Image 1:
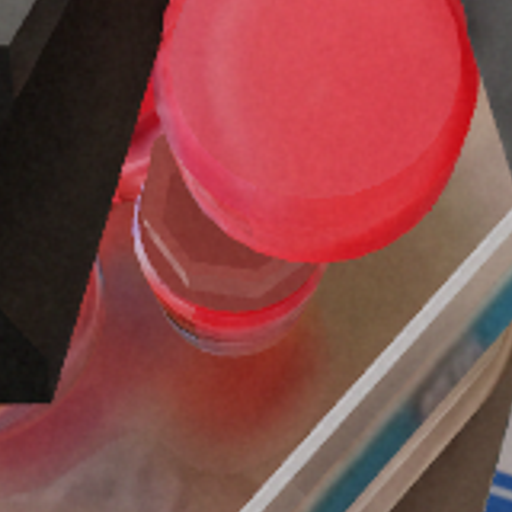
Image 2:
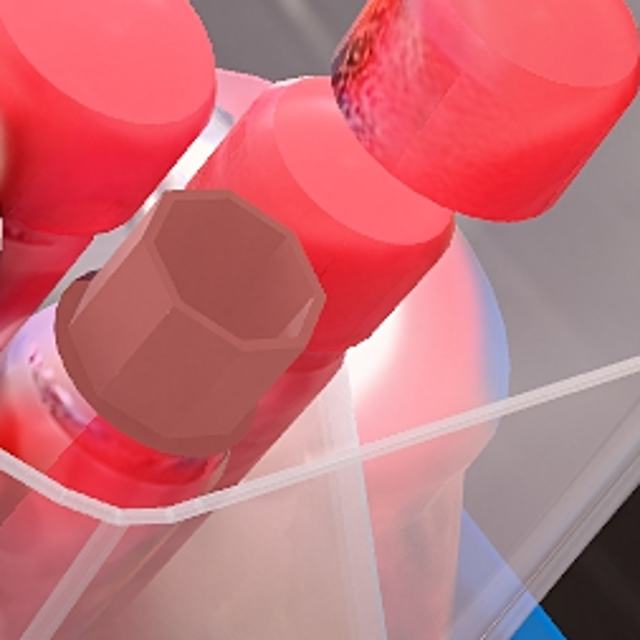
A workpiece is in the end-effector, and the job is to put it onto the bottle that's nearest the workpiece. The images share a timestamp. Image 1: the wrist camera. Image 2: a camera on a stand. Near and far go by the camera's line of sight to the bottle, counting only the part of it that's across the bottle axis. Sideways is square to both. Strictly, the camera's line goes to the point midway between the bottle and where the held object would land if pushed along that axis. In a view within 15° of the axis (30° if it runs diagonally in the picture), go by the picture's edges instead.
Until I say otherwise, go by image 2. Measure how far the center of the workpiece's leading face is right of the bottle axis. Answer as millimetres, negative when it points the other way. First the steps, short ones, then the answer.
Leading end at (448,122), bottle at (235,268)
Gap along the axis ≈ 32.1 mm
Pushed straight on, it lands at (296,296)
Its miss has a component of 65.1 px right
Scale that way ≈ 8.93 px/mm
Offset = 65.1 / 8.93 = 7.3 mm
Answer: 7.3
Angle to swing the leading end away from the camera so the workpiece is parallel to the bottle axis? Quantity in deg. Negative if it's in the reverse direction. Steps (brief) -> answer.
Leading end at (448,122)
10 mm back along its center line: (493,59)
If it were straight, that would be at (498,65)
The difference has a component of 1.0 px farther from the camera
At about 5.4 px/mm, that's 1.0 / 5.4 = 0.2 mm
Its tail end leans asin(0.2 / 10) = 1° that way, so its leading end points closer to the camera
Answer: 1
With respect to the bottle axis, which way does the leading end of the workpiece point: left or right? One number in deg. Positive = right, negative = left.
4
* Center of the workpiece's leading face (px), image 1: (317,121)
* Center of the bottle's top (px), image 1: (236,189)
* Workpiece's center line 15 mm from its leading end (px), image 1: (316,73)
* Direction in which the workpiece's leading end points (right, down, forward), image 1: [-0.03, 0.27, 0.96]
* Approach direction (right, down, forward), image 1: [-0.09, 0.23, 0.97]
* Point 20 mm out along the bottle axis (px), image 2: (327,160)
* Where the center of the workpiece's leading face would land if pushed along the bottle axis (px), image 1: (300,184)
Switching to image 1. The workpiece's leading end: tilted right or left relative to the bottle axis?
Right
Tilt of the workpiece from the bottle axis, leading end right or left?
Right
